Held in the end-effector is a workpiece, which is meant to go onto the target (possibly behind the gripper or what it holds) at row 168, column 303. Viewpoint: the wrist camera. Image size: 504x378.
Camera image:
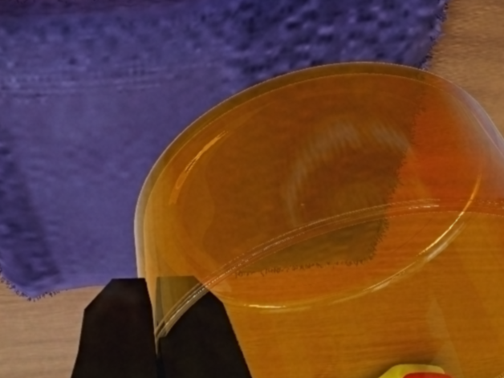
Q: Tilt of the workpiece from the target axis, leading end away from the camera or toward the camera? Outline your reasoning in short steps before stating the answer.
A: Leading end at [313, 202]
30 mm back along its center line: [350, 315]
If it were straight, that would be at [348, 321]
The difference has a component of 5.2 px toward the camera
At about 2.17 px/mm, that's 5.2 / 2.17 = 2.4 mm
Its back end leans asin(2.4 / 30) = 5° that way, so its leading end points away from the camera
Answer: away
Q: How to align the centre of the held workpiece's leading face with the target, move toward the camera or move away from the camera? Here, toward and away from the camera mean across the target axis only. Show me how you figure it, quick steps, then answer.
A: Leading end at [313, 202], target at [303, 168]
Gap along the axis ≈ 8.6 mm
Pushed straight on, it lands at [304, 173]
Its miss has a component of 4.3 px away from the camera
Scale that way ≈ 2.61 px/mm
Offset = 4.3 / 2.61 = 1.6 mm
Answer: toward
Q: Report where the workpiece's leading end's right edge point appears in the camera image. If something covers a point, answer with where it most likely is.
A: [490, 146]
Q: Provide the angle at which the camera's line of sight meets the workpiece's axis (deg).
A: 51°
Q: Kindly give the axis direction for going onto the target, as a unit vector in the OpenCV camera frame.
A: [-0.14, -0.81, 0.58]
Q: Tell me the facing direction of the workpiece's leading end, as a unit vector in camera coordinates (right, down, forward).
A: [-0.15, -0.75, 0.64]
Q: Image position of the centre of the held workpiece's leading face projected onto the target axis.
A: [312, 198]
